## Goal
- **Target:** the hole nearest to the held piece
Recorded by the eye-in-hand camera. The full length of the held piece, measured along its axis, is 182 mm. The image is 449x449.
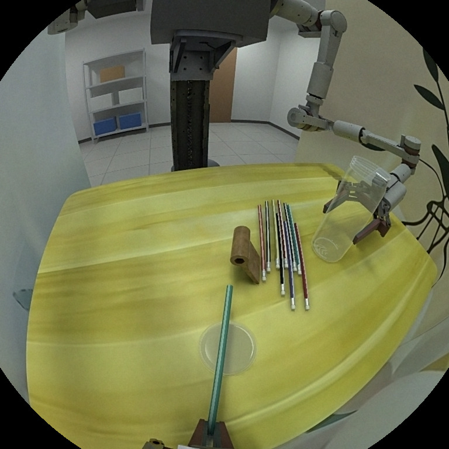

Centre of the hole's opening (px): [239, 261]
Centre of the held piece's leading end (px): [229, 286]
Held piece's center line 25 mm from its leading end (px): [227, 305]
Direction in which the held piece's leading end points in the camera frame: [0.11, -0.64, 0.76]
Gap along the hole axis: 31.9 mm
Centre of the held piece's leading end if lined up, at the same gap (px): [237, 283]
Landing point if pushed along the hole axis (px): [232, 264]
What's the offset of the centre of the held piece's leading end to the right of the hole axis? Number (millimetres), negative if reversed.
-7.9
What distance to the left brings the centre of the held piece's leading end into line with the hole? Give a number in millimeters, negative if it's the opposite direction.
-7.9
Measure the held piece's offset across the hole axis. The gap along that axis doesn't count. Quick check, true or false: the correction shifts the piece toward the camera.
True
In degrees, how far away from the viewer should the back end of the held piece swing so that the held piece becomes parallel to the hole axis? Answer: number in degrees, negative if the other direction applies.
+3
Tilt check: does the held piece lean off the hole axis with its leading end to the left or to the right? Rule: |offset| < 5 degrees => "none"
none
